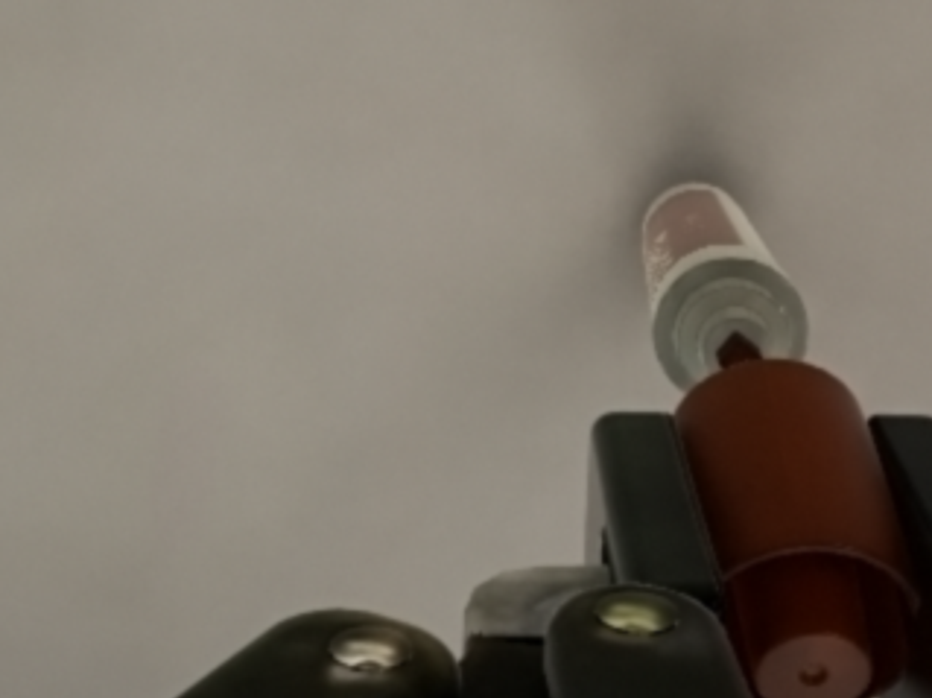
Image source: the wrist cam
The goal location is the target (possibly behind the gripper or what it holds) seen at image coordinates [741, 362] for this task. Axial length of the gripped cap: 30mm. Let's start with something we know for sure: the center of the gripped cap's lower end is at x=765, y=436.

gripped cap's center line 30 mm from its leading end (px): x=813, y=673
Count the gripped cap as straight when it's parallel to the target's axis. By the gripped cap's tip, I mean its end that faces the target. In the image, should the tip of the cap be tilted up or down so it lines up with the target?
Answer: down
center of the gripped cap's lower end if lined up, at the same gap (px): x=762, y=418
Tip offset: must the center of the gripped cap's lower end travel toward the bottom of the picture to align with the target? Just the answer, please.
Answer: no
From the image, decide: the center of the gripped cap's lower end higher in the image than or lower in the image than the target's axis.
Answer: lower
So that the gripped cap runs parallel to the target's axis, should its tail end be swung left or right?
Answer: left
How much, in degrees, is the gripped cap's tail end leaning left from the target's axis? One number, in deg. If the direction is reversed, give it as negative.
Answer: -3
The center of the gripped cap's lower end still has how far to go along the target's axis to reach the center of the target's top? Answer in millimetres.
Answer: Hard to tell from nearly end-on: probably 20 to 41 mm. A look from the side would settle it.
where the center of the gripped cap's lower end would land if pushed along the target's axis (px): x=743, y=377
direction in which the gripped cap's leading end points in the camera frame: [0.03, -0.55, 0.83]
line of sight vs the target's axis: 12 deg
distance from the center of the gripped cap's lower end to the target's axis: 1.7 mm
